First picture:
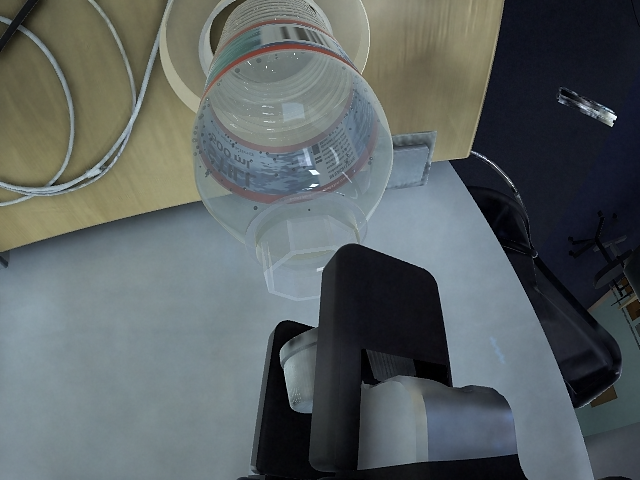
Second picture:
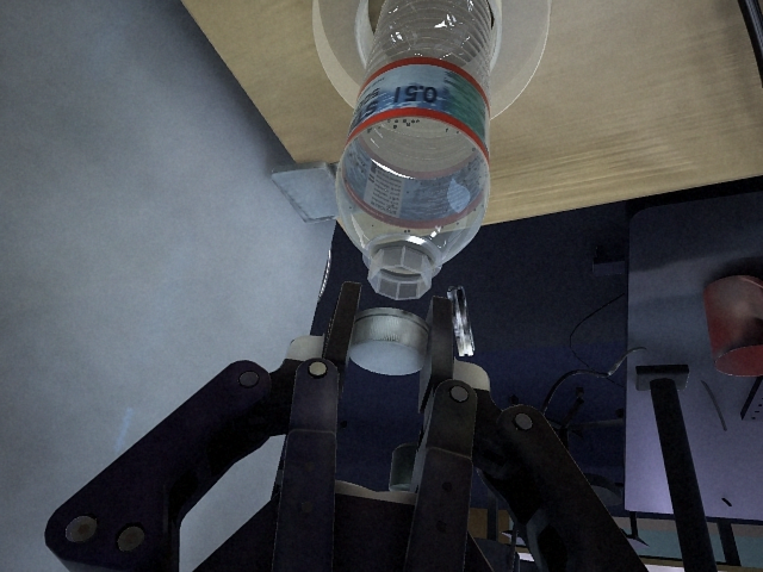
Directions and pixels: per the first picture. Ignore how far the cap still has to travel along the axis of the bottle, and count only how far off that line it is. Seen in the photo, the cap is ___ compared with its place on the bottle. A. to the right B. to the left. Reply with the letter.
A

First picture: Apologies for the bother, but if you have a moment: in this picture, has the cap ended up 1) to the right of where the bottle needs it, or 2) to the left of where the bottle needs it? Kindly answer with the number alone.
1

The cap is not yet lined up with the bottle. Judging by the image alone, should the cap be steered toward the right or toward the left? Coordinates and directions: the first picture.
Toward the left

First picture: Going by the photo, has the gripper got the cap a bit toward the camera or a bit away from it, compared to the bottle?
A bit away from the camera, 3.0 mm.

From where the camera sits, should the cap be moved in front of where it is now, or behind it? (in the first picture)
in front
